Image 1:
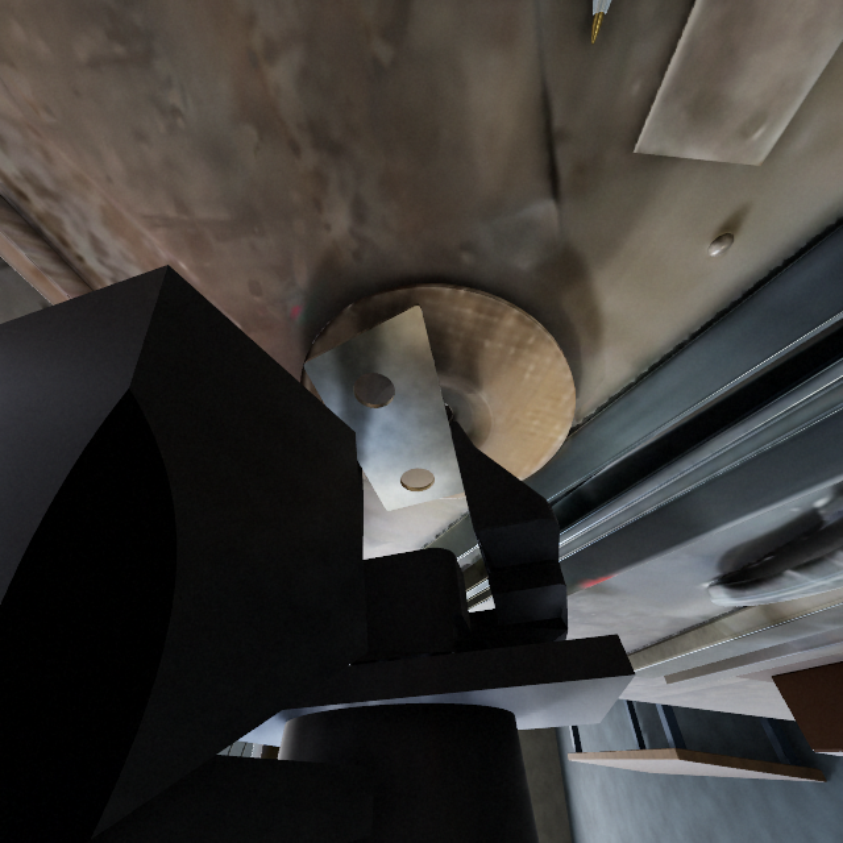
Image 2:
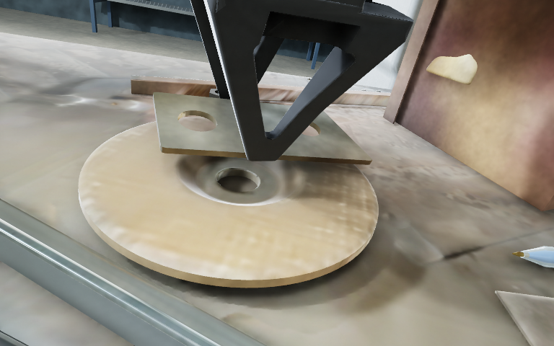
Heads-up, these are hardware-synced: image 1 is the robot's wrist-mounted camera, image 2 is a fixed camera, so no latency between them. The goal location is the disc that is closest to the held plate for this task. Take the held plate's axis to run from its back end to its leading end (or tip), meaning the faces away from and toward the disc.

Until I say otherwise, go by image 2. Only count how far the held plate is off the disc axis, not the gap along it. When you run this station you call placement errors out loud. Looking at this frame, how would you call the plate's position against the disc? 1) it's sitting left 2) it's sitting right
2

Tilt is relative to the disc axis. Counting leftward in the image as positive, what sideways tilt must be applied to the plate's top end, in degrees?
6°

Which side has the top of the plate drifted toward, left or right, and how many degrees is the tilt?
Right, 6°

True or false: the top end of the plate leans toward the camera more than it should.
True

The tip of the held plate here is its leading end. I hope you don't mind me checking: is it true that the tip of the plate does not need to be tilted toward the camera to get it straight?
No

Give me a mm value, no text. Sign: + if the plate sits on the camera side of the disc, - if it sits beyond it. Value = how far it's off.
-15.2
